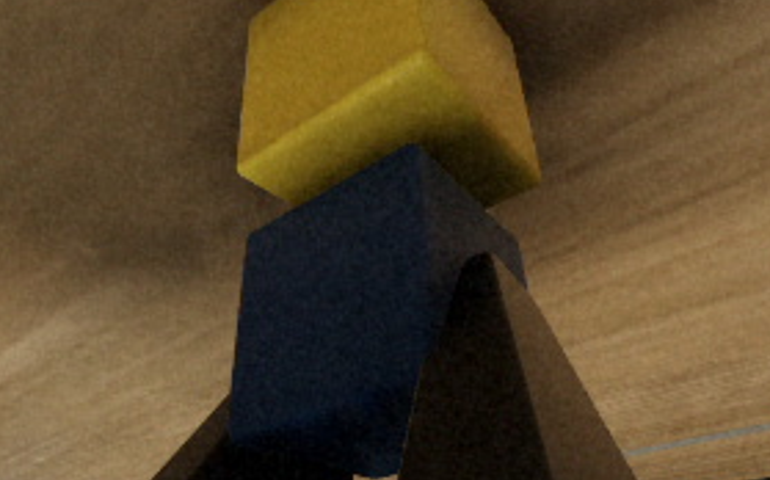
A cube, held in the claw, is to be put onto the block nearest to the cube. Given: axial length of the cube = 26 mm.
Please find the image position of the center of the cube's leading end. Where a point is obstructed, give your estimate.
(386, 236)
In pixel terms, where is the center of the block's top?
(395, 181)
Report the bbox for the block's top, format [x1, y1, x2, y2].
[230, 52, 546, 260]
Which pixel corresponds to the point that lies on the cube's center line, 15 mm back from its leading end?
(392, 345)
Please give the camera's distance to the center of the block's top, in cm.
7.2 cm
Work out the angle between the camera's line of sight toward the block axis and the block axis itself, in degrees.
53 degrees
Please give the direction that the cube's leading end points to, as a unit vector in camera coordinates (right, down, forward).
[-0.06, -0.84, 0.53]
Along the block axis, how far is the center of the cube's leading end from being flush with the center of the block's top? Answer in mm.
4.4 mm
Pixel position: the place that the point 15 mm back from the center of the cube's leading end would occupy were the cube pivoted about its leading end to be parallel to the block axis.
(393, 348)
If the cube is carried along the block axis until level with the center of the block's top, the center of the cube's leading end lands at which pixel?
(384, 207)
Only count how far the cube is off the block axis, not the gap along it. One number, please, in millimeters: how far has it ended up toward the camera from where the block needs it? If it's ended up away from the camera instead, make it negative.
-5.5 mm
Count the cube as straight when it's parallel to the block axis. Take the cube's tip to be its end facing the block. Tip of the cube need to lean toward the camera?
Yes
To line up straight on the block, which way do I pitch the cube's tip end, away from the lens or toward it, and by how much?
Toward the lens, 3°
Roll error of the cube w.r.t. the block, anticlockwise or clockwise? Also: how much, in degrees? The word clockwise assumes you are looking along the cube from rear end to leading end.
0 degrees
